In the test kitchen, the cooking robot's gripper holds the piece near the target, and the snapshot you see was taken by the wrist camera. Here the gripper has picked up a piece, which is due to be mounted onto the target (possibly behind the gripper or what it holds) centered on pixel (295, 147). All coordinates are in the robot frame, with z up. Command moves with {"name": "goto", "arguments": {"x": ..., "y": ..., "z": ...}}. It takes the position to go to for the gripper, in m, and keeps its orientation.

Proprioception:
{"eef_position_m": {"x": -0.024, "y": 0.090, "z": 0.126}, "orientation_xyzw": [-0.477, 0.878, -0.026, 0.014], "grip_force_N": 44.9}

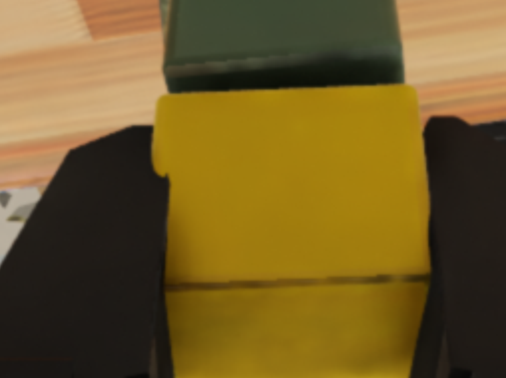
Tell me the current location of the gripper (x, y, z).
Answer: {"x": -0.024, "y": 0.090, "z": 0.126}
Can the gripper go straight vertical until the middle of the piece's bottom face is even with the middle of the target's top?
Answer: {"name": "goto", "arguments": {"x": -0.024, "y": 0.090, "z": 0.123}}
